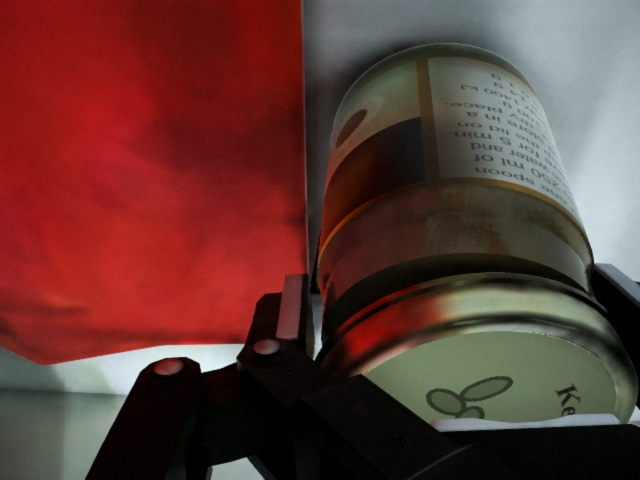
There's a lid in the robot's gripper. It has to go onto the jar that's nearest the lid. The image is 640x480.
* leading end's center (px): (462,385)
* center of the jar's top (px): (456,344)
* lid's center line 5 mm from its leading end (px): (466,402)
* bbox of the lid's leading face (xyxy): [308, 271, 622, 466]
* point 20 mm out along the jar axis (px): (464,420)
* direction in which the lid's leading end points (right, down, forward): [-0.02, -0.63, 0.77]
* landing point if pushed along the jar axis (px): (459,355)
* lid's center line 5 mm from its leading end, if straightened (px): (464,404)
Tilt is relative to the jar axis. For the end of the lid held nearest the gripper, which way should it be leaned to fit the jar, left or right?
left
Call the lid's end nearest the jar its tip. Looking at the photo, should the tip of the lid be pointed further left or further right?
It should be pointed further right.
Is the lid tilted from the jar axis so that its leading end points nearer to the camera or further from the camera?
further
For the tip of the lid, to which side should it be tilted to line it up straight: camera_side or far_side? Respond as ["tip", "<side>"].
["tip", "camera_side"]
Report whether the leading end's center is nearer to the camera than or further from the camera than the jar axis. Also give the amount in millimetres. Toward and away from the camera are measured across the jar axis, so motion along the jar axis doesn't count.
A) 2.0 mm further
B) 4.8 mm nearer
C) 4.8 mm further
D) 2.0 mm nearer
C
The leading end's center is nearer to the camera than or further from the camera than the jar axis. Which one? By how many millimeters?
further, 4.8 mm
